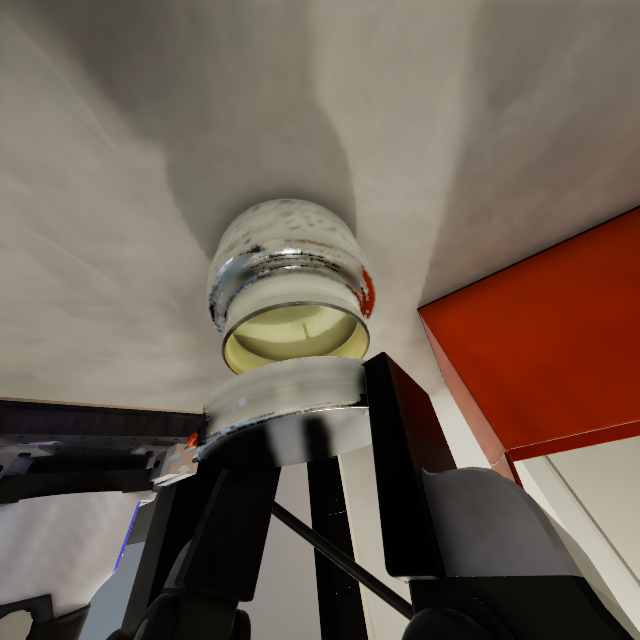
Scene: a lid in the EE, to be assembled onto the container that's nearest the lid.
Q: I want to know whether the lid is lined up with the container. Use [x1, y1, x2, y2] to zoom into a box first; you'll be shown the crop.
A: [130, 220, 450, 540]
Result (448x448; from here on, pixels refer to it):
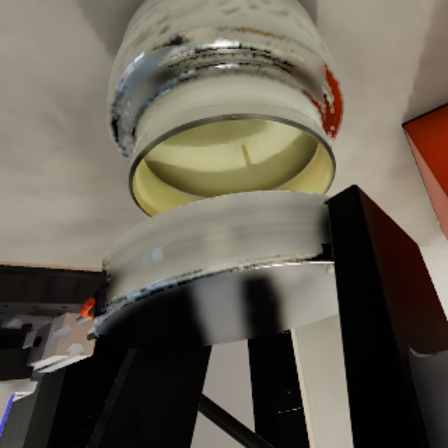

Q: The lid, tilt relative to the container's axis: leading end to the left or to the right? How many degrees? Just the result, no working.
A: Left, 1.7°

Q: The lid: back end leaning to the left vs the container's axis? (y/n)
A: No

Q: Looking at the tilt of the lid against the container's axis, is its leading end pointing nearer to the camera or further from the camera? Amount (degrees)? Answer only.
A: 0.0°

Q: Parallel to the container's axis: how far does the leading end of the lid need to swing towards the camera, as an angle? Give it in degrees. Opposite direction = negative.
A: 0.0

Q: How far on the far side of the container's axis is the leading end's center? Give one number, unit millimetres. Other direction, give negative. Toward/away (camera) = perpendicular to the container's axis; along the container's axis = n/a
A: 2
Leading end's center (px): (242,258)
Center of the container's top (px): (237,190)
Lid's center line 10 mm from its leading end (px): (247,301)
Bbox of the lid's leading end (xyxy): [103, 188, 363, 298]
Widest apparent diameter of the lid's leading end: 263 px
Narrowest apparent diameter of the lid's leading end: 103 px
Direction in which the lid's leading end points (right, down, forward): [-0.17, -0.73, 0.66]
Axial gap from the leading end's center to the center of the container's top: 19 mm
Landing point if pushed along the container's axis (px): (237,194)
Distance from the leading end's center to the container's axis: 2 mm
